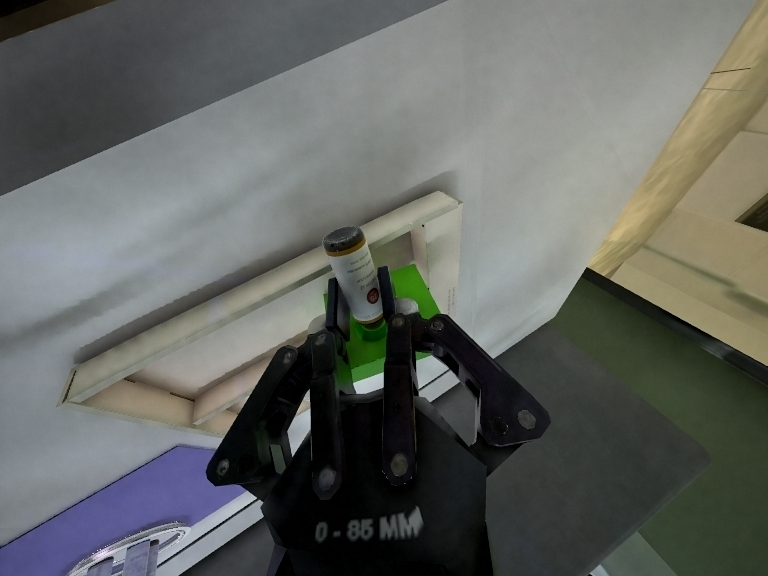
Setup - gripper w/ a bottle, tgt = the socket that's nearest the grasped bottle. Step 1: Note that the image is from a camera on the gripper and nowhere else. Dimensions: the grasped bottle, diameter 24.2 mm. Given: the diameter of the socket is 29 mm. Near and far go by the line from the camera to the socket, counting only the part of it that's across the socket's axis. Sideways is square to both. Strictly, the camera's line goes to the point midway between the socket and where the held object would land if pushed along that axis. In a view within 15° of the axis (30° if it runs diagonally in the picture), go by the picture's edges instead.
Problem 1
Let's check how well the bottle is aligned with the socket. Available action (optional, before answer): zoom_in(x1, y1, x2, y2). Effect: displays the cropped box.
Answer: zoom_in(290, 190, 460, 360)
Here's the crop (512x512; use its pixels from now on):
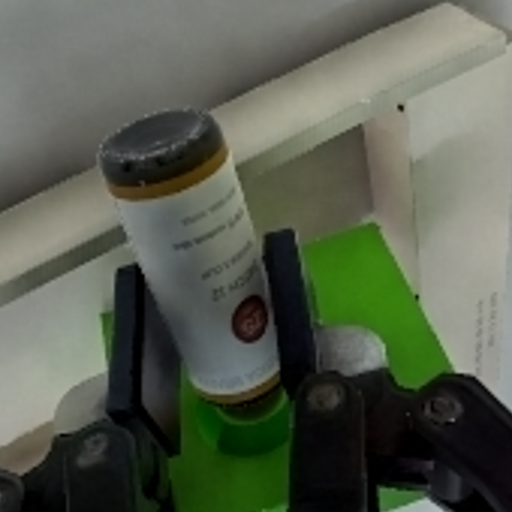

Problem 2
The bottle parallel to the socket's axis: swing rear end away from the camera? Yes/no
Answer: no

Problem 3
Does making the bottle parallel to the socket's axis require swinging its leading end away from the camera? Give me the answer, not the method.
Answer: yes

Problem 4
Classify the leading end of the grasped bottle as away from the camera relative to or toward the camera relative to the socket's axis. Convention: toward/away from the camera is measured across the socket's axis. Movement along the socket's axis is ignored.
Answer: toward

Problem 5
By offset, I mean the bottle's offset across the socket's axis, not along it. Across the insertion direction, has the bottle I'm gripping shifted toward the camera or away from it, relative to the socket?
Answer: It has shifted toward the camera.
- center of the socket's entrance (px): [251, 404]
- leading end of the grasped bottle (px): [252, 396]
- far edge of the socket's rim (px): [232, 361]
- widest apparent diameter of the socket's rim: 115 px
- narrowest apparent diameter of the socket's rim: 96 px
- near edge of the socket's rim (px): [272, 450]
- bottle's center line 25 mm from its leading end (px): [223, 318]
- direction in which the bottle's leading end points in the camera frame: [0.23, 0.78, 0.59]
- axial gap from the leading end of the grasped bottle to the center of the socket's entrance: 7.4 mm
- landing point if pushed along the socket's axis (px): [258, 411]
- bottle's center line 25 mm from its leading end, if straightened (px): [225, 337]
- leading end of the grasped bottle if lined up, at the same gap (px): [244, 388]
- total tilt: 13.4°
